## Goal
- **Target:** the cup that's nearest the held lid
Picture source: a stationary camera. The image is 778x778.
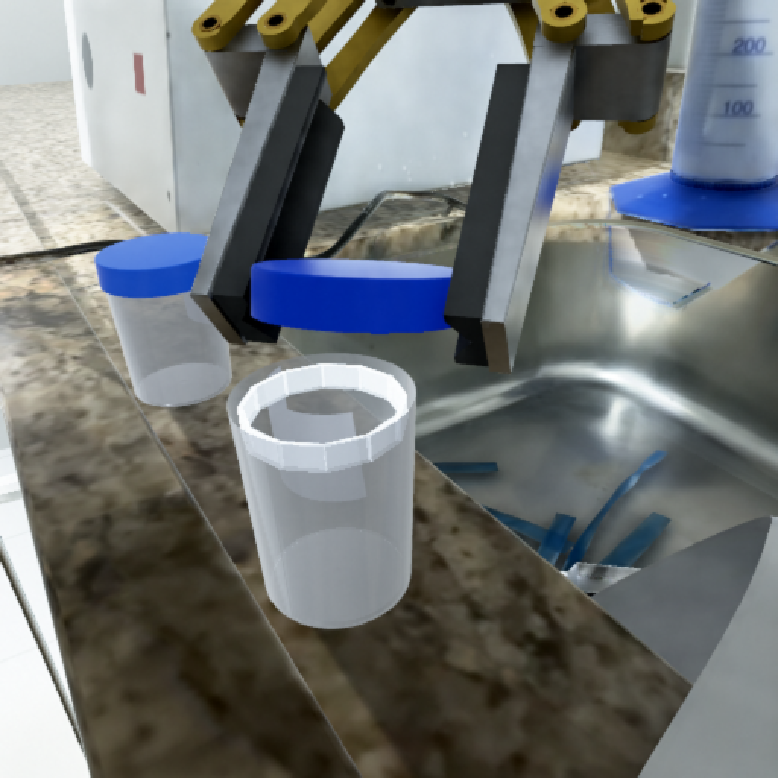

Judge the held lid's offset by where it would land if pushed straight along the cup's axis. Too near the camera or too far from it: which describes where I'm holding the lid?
Too near the camera.
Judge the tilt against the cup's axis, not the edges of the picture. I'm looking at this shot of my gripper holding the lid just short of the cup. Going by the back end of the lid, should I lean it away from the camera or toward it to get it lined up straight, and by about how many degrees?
Toward the camera, 14°
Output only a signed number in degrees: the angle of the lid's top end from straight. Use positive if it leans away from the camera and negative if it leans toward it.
14
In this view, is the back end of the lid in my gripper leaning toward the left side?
No
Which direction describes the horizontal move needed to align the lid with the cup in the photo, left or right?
Left
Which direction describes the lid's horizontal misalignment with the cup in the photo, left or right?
Right
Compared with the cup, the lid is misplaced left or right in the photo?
Right
